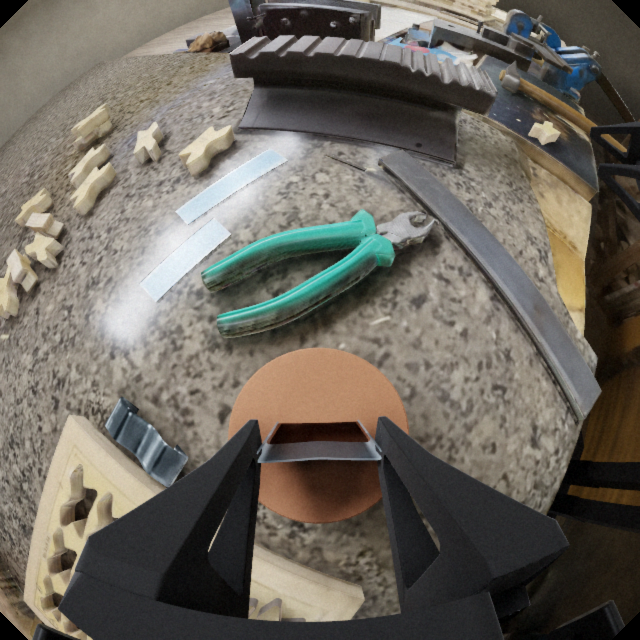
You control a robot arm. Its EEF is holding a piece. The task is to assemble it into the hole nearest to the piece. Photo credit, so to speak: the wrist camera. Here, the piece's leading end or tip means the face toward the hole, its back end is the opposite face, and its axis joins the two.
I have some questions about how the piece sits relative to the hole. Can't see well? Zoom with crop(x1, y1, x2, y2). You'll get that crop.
crop(190, 310, 420, 540)
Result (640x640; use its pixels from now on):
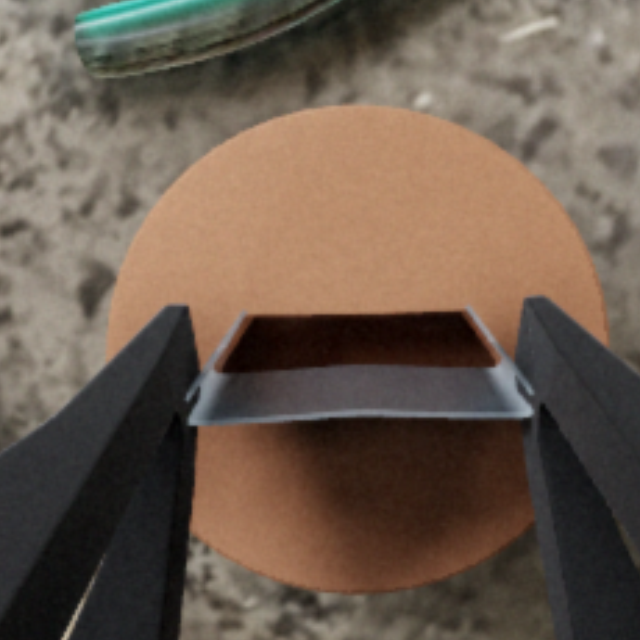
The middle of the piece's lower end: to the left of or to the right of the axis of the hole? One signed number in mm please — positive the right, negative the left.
0.0
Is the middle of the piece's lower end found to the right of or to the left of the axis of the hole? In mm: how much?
0.0 mm
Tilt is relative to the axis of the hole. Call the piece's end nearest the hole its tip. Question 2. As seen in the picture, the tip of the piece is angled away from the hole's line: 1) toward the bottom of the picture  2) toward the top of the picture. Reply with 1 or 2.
2
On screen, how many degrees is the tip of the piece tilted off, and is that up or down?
12°, up
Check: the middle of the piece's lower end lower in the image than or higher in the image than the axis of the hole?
Higher
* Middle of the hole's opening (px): [357, 353]
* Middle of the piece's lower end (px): [356, 343]
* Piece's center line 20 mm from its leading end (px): [358, 380]
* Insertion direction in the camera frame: [0.01, 0.33, 0.94]
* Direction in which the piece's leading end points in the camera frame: [-0.02, 0.13, 0.99]
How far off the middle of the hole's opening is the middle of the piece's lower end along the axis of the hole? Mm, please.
Unclear when looking along the axis: roughly 0 to 7 mm. A side view would help.
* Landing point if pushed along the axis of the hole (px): [357, 342]
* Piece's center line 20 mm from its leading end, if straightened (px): [355, 350]
